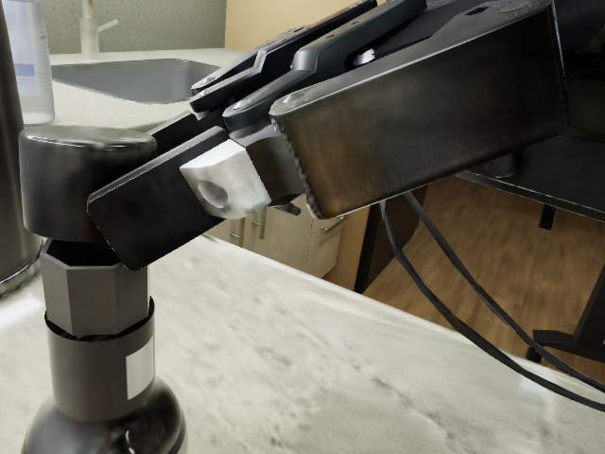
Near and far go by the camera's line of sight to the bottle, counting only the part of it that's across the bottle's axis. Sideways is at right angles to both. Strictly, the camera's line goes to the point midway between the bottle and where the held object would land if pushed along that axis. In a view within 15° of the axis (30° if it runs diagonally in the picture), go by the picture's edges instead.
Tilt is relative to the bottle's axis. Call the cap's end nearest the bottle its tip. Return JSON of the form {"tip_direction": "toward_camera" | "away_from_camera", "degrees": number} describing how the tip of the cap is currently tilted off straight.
{"tip_direction": "toward_camera", "degrees": 8}
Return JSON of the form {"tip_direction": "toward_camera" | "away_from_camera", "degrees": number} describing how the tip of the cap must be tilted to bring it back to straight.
{"tip_direction": "away_from_camera", "degrees": 8}
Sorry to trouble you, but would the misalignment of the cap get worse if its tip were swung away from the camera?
No
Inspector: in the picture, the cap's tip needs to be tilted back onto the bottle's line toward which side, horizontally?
Right
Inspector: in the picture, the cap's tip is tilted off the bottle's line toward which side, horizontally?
Left
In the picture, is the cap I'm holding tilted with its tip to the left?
Yes
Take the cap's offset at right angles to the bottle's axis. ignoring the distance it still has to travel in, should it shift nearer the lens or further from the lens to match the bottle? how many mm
nearer the lens, 3.6 mm
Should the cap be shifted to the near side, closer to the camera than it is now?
Yes
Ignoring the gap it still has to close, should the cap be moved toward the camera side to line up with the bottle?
Yes
